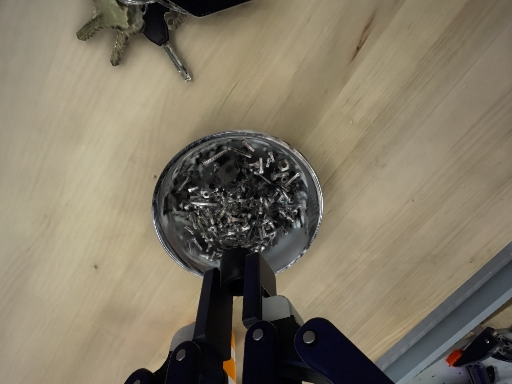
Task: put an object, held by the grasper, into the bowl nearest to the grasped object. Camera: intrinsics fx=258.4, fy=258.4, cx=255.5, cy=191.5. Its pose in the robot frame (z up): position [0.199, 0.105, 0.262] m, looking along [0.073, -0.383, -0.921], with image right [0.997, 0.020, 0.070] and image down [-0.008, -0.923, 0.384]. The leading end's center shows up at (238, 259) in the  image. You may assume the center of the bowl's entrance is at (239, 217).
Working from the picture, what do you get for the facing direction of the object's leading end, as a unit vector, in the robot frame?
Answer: [-0.04, 0.25, -0.97]

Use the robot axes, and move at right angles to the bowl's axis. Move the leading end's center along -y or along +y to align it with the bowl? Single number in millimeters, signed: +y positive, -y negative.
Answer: -13.3

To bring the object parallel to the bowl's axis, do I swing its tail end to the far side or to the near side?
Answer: Near side

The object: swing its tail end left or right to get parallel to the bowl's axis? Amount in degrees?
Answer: 2° left

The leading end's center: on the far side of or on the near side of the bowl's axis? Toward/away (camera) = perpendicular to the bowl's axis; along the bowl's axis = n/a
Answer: Near side

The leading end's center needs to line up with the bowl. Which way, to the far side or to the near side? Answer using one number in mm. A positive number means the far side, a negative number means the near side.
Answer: 13.3

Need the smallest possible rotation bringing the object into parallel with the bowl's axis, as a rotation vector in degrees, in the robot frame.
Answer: [-15, -2, 0]

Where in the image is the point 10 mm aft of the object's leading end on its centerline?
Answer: (239, 274)

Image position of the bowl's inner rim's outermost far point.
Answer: (240, 282)

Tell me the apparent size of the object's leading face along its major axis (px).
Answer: 36

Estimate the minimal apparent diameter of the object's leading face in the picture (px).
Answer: 23

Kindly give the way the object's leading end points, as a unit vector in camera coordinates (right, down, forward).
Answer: [-0.10, -0.61, 0.79]

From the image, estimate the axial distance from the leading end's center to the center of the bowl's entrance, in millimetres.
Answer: 73.6

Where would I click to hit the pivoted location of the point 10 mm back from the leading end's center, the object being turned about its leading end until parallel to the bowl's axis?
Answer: (238, 271)

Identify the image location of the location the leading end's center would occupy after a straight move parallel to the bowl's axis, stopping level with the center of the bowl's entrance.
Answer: (237, 203)
